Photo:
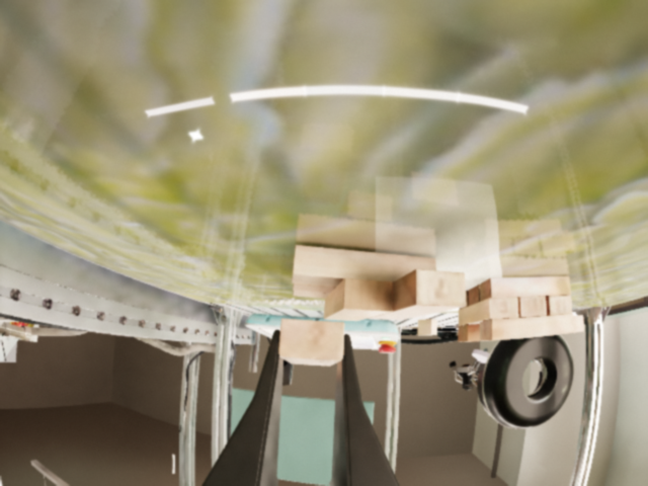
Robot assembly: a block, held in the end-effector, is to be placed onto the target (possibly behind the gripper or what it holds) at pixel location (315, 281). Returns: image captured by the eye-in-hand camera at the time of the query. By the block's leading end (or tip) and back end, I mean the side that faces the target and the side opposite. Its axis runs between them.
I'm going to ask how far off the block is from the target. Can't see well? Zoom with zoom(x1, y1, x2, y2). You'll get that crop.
zoom(260, 240, 410, 390)
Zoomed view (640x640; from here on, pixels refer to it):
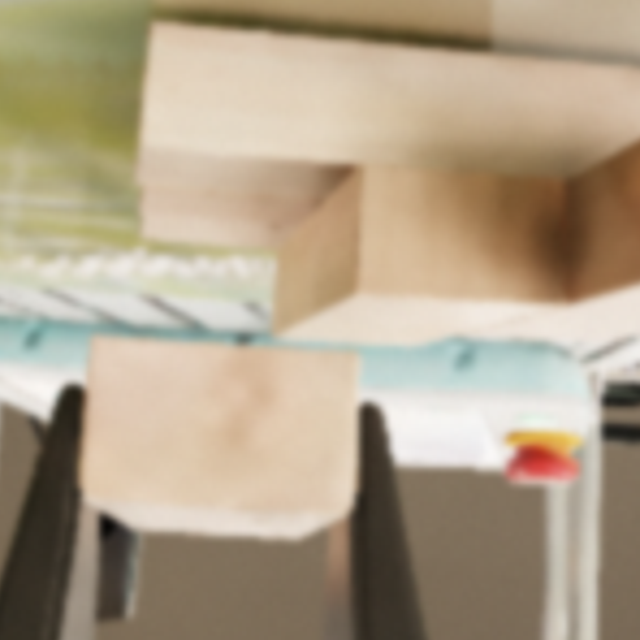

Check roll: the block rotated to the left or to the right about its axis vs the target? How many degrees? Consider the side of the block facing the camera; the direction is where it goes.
5° left

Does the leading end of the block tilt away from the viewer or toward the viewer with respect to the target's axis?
away

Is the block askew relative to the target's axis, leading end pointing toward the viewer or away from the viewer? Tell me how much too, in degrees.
7° away

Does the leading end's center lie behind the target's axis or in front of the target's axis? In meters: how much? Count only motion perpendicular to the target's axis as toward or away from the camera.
Unclear from this view: probably between 0.0060 m in front and 0.0060 m behind. A closer look or another angle would help.
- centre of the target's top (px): (237, 176)
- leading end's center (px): (222, 399)
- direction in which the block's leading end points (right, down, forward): [0.05, -0.90, 0.42]
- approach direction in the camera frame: [0.06, -0.95, 0.32]
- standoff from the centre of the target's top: 0.0269 m
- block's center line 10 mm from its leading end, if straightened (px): (216, 484)
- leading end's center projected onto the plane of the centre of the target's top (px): (237, 175)
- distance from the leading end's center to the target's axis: 0.0005 m
